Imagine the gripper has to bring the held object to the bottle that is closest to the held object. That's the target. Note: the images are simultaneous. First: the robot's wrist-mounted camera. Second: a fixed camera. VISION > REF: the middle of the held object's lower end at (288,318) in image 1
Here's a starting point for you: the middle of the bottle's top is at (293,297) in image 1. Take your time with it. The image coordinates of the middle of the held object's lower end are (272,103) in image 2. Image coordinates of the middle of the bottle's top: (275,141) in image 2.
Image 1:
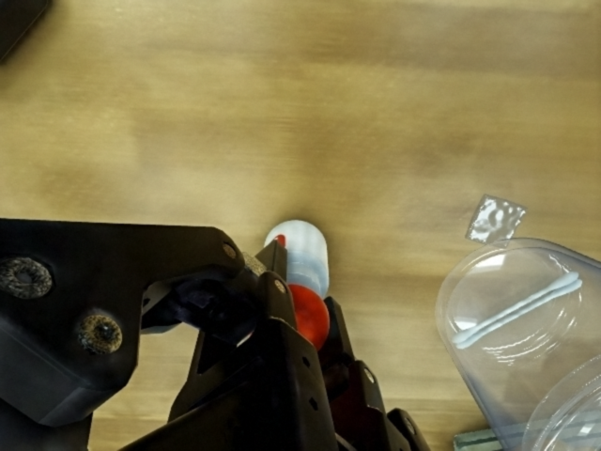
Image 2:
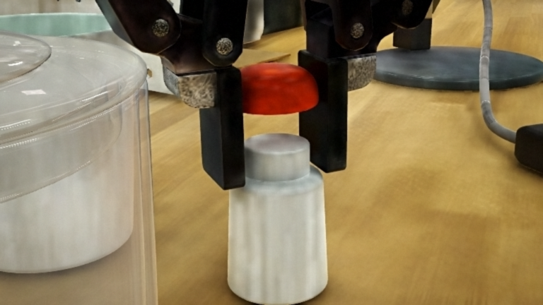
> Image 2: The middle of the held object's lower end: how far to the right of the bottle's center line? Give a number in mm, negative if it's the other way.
-1.0
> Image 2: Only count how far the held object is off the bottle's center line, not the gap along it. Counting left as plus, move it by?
-1.0 mm
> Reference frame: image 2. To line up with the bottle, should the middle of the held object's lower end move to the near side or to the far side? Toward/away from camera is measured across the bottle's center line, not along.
near side
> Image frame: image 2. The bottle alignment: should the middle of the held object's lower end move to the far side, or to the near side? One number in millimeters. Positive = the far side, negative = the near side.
-2.0
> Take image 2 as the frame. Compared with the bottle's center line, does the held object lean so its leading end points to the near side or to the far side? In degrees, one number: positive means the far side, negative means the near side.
1
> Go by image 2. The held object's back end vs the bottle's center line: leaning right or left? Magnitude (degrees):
1° left
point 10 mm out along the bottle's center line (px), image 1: (293,311)
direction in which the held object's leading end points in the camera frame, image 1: [-0.02, -0.32, 0.95]
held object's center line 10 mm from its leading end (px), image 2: (271,72)
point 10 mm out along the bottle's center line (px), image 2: (275,112)
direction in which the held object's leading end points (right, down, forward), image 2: [0.02, 0.94, 0.33]
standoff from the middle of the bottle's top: 12.5 mm
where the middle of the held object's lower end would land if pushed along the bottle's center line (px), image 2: (272,140)
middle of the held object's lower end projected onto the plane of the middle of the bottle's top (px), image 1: (289,300)
